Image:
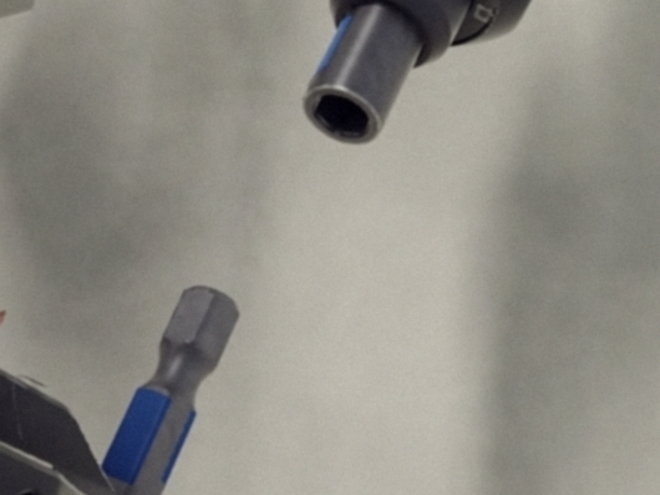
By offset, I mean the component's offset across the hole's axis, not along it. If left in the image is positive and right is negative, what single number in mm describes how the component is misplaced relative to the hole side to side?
+3.4 mm
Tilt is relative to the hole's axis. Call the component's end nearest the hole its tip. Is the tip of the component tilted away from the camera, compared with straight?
No
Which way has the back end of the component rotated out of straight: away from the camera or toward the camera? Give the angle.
Away from the camera, 3°
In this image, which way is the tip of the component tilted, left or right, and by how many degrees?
Left, 3 degrees
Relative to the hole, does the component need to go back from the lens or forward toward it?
Back from the lens, 5.1 mm.
